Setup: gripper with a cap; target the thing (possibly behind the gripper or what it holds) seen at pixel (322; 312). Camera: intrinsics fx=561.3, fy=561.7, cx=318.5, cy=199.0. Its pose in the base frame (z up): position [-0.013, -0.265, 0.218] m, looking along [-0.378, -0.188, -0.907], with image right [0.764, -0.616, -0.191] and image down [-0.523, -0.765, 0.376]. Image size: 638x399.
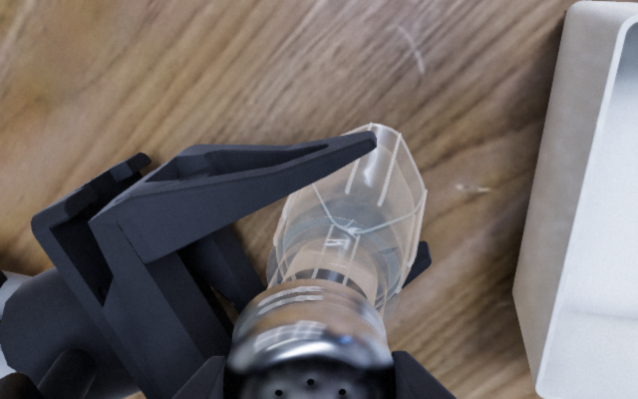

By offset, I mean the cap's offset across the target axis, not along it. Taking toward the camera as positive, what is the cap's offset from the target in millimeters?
3.9 mm
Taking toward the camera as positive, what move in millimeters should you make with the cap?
-3.9 mm
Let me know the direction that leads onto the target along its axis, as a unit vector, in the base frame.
[0.00, 0.00, -1.00]
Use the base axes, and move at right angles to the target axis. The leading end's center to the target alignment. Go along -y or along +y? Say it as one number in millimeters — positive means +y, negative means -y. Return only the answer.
-2.6
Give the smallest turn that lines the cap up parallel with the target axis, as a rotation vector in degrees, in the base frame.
[-9, -9, 0]
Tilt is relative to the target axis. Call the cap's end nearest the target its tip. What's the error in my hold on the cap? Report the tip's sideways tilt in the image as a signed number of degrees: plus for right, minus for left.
-12.4°
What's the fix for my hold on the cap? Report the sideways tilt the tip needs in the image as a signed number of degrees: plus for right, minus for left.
12.4°
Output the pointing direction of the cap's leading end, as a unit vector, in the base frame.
[-0.16, 0.15, -0.98]
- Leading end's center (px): [309, 344]
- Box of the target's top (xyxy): [264, 259, 382, 361]
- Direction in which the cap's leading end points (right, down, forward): [-0.03, -0.40, 0.92]
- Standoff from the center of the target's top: 18.2 mm
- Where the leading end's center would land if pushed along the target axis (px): [324, 299]
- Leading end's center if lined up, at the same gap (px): [306, 358]
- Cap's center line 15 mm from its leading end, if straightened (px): [293, 391]
